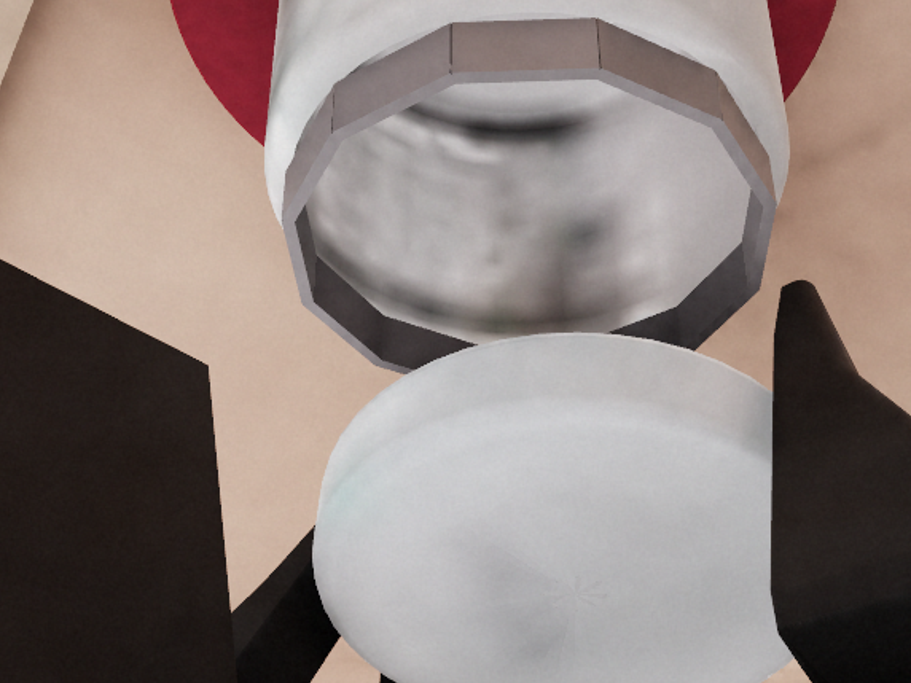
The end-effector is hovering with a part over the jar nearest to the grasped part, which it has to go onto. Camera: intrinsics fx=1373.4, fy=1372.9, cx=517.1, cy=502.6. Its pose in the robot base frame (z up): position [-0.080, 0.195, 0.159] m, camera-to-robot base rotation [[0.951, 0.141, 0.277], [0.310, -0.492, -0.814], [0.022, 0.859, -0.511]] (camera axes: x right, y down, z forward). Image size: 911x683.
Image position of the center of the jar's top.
(529, 255)
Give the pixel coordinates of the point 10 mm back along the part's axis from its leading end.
(574, 588)
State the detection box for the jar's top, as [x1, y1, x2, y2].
[281, 66, 772, 395]
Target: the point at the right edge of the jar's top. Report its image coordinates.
(775, 243)
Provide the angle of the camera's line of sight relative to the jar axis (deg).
49
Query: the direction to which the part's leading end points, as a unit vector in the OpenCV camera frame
[0.03, -0.76, 0.65]
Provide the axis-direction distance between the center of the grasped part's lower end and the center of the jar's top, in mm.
19
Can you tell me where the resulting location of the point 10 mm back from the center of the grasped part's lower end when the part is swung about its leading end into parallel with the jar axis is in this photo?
(578, 596)
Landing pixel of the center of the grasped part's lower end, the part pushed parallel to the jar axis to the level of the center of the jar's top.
(568, 390)
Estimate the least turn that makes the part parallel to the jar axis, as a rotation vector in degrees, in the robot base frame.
[9, 6, 0]
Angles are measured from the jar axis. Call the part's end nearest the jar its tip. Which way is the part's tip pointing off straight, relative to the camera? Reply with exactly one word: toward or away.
away
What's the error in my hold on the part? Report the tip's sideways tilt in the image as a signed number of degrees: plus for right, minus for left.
3°
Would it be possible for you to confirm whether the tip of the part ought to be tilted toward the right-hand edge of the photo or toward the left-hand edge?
It ought to be tilted toward the left-hand edge.
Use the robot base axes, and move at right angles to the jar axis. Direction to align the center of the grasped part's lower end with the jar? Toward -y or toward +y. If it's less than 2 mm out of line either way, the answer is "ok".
+y
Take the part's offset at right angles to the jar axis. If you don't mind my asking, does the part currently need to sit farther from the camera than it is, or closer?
closer
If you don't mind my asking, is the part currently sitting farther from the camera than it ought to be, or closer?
farther
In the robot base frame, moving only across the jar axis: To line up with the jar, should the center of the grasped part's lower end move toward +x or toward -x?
-x
